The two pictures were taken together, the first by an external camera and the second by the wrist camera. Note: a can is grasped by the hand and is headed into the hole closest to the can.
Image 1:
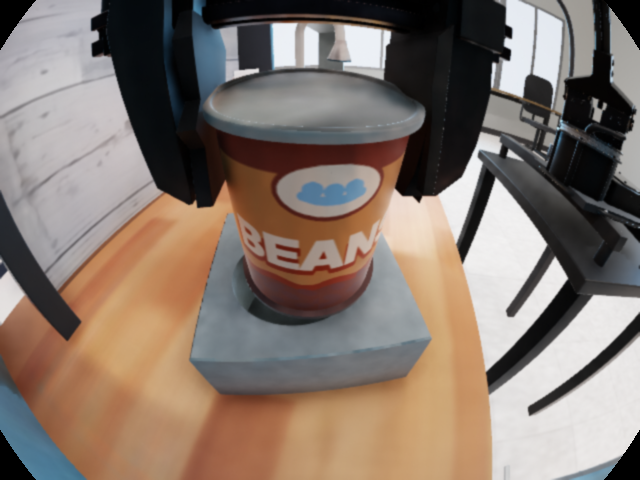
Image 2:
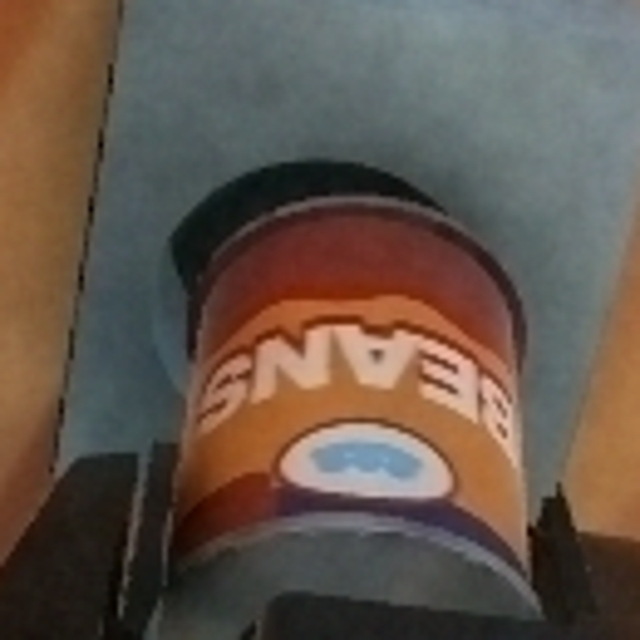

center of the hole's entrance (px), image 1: (294, 272)
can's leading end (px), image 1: (308, 259)
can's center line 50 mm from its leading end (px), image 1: (312, 120)
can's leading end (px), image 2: (356, 334)
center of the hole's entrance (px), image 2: (318, 315)
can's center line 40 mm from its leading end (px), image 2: (348, 552)
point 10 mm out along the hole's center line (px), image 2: (316, 350)
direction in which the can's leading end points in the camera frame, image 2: [0.09, -0.50, 0.86]
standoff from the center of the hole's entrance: 4.9 mm
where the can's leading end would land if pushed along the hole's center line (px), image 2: (356, 317)
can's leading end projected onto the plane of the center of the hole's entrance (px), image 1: (308, 269)

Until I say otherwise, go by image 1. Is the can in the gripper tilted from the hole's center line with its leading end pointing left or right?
left

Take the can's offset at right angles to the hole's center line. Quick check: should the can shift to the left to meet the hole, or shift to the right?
It should shift to the left.

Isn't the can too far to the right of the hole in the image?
Yes

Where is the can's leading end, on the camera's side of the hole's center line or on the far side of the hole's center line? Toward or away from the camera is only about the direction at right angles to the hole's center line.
far side

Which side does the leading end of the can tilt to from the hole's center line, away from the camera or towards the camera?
away

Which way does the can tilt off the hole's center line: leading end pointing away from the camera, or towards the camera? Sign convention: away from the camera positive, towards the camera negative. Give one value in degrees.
12

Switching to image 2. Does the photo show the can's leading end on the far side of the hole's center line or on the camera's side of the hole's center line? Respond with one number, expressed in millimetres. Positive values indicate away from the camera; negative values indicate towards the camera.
0.1

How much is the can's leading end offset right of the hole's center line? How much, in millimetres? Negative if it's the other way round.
5.1
